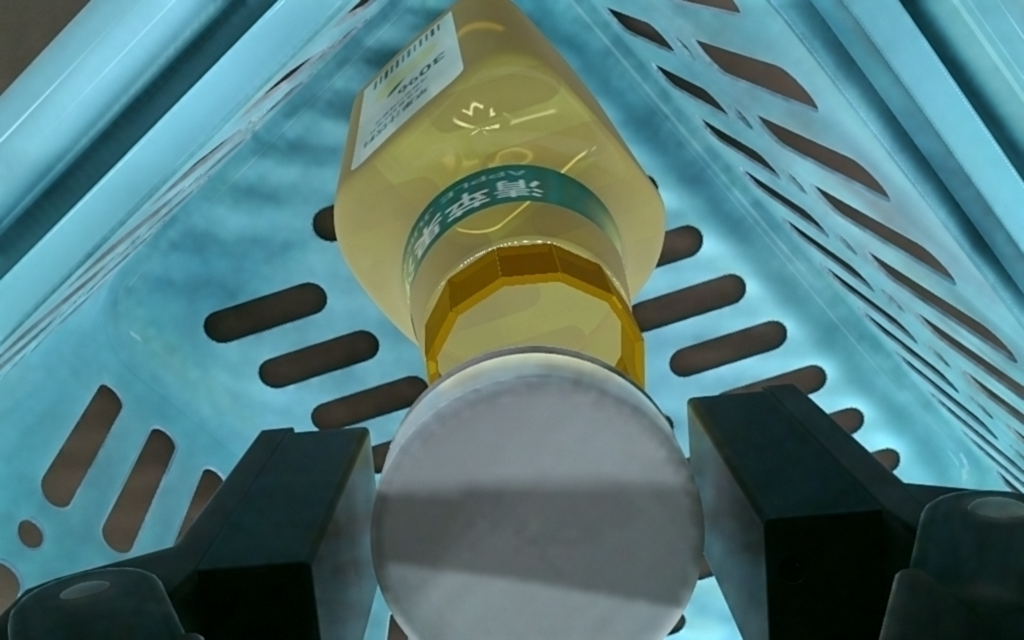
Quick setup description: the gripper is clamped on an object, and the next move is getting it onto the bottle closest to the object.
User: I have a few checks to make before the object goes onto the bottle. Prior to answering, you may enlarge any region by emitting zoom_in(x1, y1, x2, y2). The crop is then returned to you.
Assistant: zoom_in(290, 80, 850, 640)
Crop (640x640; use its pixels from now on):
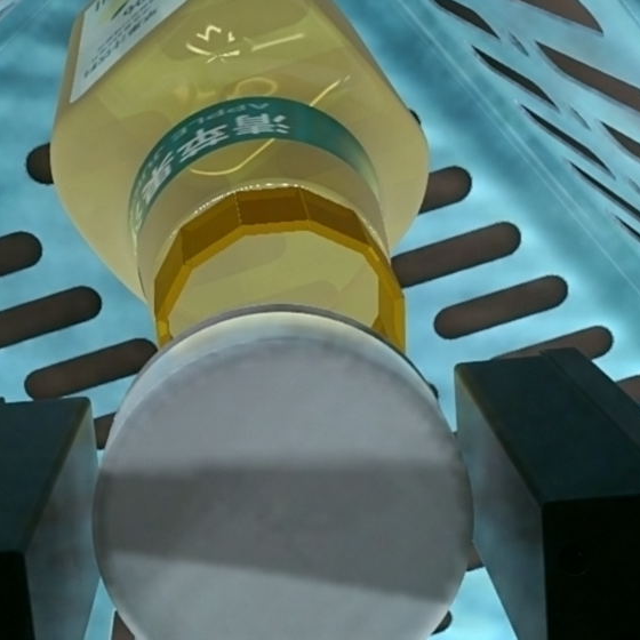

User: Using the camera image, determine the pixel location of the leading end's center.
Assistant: (279, 473)

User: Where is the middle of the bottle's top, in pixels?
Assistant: (282, 338)

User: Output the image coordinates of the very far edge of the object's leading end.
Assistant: (311, 632)

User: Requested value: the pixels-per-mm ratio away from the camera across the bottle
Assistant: 6.9

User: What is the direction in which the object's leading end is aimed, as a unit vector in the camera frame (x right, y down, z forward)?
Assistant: [0.00, -0.16, 0.99]

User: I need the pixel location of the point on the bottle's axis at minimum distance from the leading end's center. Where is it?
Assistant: (304, 436)

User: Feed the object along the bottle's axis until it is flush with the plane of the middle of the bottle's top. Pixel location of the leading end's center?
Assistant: (260, 370)

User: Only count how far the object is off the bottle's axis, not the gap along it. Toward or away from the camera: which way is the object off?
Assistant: Away from the camera

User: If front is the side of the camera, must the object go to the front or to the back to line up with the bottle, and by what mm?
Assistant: To the front, 4 mm.

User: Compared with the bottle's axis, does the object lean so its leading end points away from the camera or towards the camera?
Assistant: away

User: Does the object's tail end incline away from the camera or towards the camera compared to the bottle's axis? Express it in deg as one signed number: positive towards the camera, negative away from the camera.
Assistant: 15
